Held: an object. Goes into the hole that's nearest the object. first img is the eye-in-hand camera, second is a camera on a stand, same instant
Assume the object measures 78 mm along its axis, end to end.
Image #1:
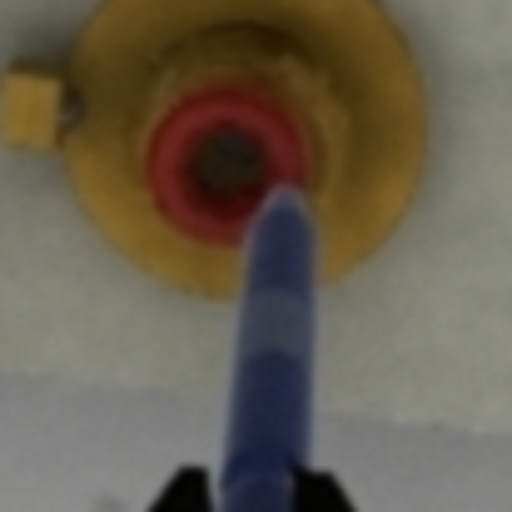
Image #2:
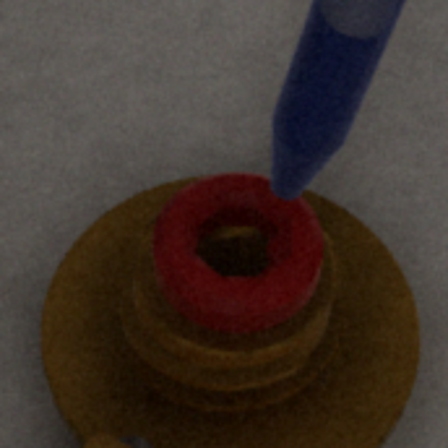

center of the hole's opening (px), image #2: (238, 234)
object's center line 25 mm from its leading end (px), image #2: (346, 31)
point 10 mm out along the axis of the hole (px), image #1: (215, 196)
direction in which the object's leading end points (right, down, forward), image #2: [-0.18, 0.48, 0.86]
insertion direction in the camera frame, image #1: [0.04, -0.30, 0.95]
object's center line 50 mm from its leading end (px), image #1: (268, 437)
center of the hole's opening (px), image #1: (225, 171)
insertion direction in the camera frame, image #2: [-0.03, 0.51, 0.86]
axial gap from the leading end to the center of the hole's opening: 0.0014 m
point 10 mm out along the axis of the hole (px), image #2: (242, 177)
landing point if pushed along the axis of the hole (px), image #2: (284, 195)
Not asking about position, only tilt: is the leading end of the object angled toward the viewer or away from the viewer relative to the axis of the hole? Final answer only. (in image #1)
toward
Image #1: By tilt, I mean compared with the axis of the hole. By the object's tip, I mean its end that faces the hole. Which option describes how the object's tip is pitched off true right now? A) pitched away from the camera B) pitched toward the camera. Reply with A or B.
B
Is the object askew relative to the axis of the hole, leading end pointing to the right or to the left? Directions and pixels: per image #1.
left
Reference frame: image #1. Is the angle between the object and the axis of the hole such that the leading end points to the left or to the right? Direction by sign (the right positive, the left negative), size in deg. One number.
-5.4
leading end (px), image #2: (285, 187)
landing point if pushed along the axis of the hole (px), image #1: (286, 193)
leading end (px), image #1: (285, 197)
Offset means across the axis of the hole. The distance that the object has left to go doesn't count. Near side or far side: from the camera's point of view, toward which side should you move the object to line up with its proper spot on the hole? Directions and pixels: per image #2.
Near side
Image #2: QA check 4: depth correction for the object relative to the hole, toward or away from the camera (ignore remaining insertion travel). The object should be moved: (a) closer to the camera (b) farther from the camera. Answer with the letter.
a
